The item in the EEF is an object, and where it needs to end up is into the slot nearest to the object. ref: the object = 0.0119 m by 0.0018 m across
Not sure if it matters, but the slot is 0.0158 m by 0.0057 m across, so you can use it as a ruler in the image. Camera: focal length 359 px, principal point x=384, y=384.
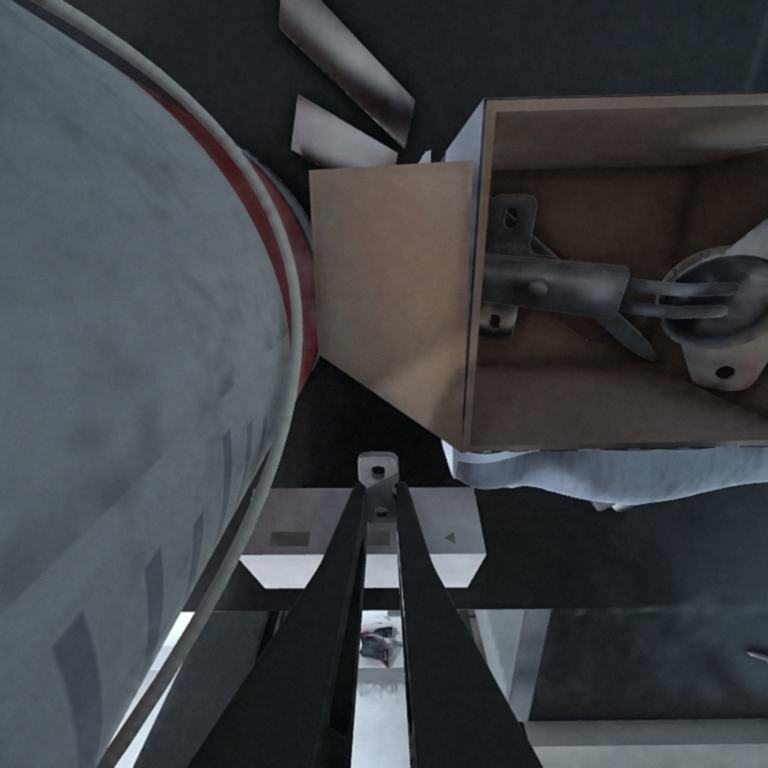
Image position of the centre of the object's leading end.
x=381, y=521
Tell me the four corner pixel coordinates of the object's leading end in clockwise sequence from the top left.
x=367, y=518, x=396, y=518, x=396, y=523, x=367, y=523
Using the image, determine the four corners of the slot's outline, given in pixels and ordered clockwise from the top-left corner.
x=351, y=531, x=390, y=531, x=390, y=545, x=350, y=545
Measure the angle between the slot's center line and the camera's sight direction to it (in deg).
20°
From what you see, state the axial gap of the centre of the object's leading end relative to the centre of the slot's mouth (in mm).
23 mm
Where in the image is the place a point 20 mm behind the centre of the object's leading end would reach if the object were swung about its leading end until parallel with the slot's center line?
x=381, y=494
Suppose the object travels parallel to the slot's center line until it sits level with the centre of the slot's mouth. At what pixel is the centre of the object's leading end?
x=382, y=545
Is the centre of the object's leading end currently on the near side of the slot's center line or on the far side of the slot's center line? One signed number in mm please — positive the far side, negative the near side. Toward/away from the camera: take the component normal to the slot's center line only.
-3
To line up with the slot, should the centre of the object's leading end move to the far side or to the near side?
far side
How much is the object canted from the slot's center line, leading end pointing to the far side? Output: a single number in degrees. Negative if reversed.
-4
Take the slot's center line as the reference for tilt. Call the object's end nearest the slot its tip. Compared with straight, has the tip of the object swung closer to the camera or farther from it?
closer
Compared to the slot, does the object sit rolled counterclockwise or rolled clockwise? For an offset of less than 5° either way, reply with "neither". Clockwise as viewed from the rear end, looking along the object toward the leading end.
neither
